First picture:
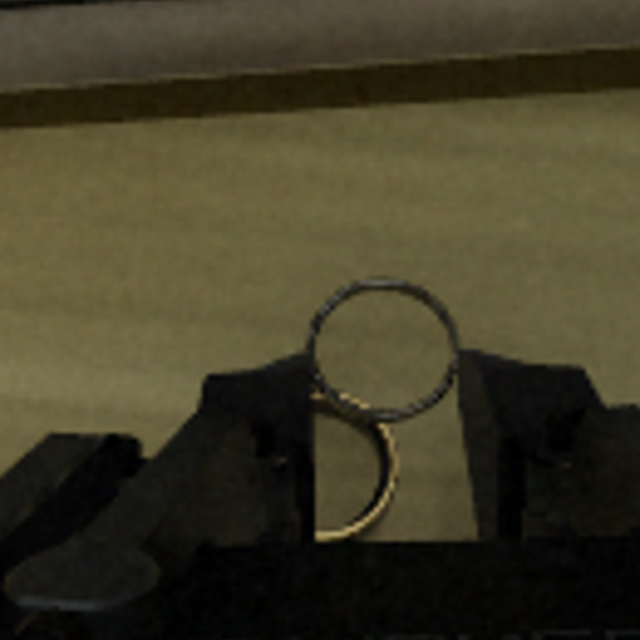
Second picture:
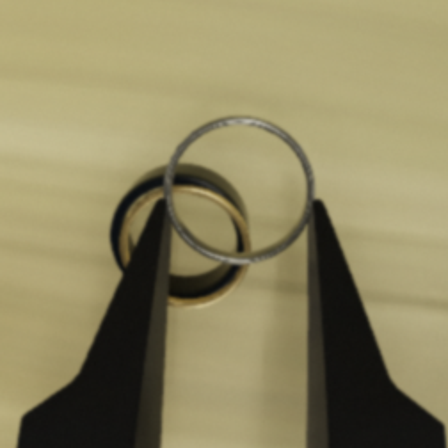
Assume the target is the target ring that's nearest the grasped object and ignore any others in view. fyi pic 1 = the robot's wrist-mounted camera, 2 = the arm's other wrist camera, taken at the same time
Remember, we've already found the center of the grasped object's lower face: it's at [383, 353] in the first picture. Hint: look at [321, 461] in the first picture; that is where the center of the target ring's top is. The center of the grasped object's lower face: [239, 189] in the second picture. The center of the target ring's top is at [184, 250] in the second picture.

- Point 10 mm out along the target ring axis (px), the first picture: [319, 437]
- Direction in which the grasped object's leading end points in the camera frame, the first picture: [-0.01, 0.54, 0.84]
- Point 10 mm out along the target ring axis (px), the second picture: [176, 278]
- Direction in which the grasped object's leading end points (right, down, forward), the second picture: [0.06, -0.21, 0.98]
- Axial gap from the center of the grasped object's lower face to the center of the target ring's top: 7.3 mm
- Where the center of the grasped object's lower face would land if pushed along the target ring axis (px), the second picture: [240, 174]
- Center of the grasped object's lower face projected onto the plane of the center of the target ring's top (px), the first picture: [382, 372]
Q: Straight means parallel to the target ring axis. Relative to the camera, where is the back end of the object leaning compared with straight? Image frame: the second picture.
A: Toward the camera
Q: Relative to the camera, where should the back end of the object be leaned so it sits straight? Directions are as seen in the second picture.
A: Away from the camera
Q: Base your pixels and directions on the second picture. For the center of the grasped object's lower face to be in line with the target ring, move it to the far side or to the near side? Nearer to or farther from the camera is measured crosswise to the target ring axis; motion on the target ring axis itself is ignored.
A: Far side
